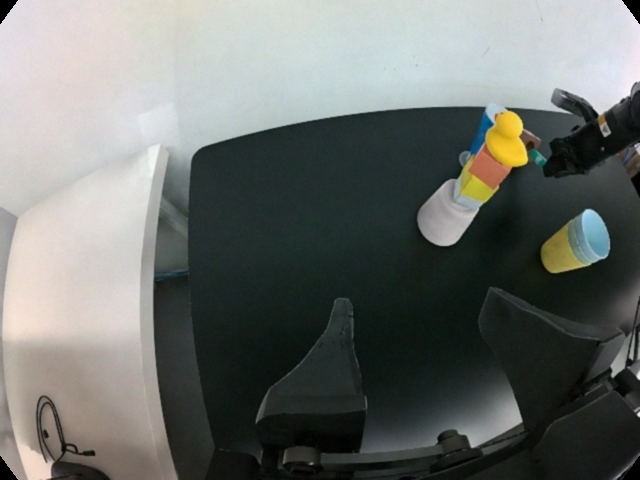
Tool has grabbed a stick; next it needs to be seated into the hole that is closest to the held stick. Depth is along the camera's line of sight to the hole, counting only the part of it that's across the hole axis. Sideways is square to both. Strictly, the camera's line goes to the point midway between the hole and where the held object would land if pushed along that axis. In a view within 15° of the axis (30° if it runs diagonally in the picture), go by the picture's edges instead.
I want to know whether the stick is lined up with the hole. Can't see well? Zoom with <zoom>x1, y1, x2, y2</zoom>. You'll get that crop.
<zoom>480, 100, 580, 200</zoom>
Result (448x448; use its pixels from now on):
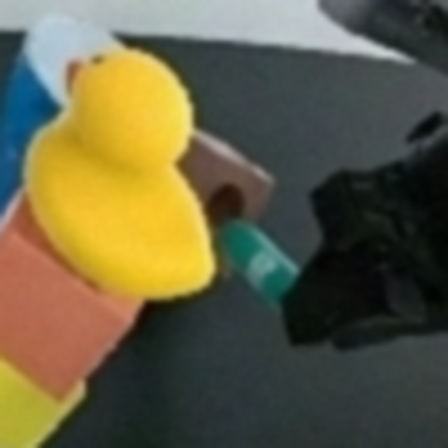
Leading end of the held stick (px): (231, 234)
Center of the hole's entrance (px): (225, 206)
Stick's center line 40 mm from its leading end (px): (282, 285)
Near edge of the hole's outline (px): (211, 194)
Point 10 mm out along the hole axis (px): (238, 217)
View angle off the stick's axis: 48 degrees
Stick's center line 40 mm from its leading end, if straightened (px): (281, 280)
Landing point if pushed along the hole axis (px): (230, 233)
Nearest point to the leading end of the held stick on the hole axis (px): (227, 207)
